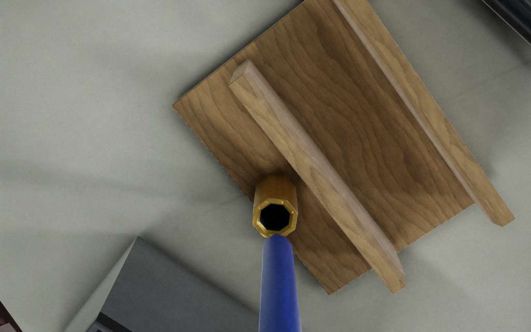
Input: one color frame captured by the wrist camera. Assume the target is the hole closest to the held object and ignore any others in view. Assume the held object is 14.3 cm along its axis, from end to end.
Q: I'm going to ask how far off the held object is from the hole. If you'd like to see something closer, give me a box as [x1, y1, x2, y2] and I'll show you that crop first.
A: [220, 170, 350, 300]
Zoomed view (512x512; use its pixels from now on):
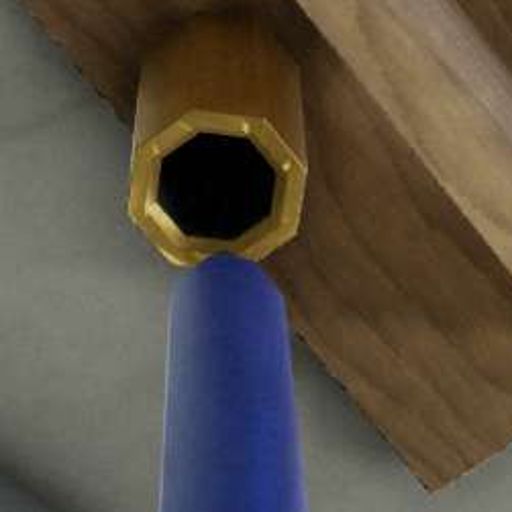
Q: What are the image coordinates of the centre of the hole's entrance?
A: (216, 191)
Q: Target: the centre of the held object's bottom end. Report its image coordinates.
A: (224, 263)
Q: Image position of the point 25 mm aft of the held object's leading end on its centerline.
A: (226, 347)
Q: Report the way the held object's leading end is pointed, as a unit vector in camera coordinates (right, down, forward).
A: [0.01, -0.16, 0.99]
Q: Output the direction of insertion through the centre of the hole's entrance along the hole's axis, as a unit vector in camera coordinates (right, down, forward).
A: [0.02, -0.33, 0.94]
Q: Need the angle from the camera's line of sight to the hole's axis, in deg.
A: 25
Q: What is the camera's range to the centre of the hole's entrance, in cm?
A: 22.0 cm
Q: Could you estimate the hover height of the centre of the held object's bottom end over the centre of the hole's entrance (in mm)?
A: 4
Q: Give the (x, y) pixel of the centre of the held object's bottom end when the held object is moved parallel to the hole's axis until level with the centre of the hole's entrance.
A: (224, 244)
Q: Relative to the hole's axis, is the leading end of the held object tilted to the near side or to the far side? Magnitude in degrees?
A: 10 degrees to the far side
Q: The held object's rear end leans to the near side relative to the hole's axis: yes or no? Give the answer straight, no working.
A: Yes
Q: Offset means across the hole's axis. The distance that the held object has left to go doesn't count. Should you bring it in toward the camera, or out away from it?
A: In toward the camera
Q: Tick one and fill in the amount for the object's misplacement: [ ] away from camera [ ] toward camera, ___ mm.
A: Away from camera, 6 mm
